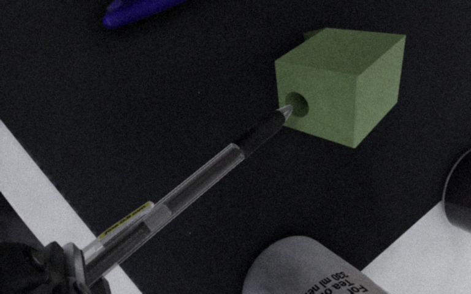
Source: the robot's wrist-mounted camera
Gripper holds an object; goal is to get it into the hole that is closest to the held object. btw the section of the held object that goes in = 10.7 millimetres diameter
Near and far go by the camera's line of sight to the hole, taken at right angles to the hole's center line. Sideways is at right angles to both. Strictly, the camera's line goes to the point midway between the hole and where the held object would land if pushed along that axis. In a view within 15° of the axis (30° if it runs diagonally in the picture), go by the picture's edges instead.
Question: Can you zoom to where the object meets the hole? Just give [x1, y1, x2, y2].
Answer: [240, 70, 340, 170]
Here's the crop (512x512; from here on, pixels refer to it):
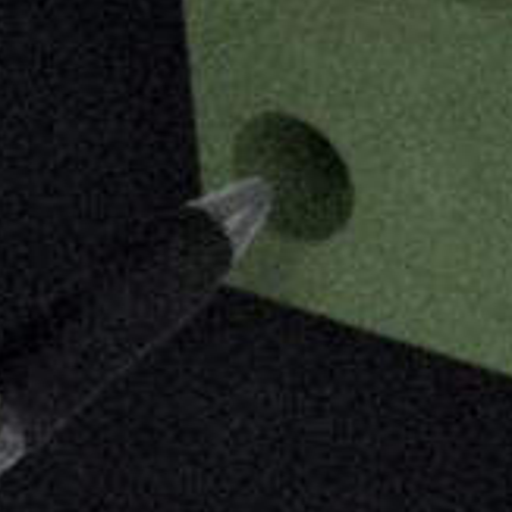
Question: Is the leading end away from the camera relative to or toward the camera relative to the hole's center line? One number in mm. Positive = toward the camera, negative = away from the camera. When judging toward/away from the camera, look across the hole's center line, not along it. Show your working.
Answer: Leading end at (261, 191), hole at (291, 178)
Gap along the axis ≈ 7.8 mm
Pushed straight in, it lands at (304, 157)
Its miss has a component of 23.0 px toward the camera
Scale that way ≈ 6.69 px/mm
Offset = 23.0 / 6.69 = 3.4 mm
Final answer: 3.4
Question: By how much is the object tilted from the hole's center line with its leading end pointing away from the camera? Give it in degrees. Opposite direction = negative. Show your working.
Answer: Leading end at (261, 191)
30 mm back along its center line: (61, 354)
If it were straight, that would be at (77, 335)
The difference has a component of 27.5 px away from the camera
At about 5.99 px/mm, that's 27.5 / 5.99 = 4.6 mm
Its tail end leans asin(4.6 / 30) = 9° that way, so its leading end points toward the camera
Final answer: -9
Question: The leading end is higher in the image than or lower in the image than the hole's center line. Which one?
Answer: higher
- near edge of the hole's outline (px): (333, 145)
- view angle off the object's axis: 55°
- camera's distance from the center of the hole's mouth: 19.1 cm
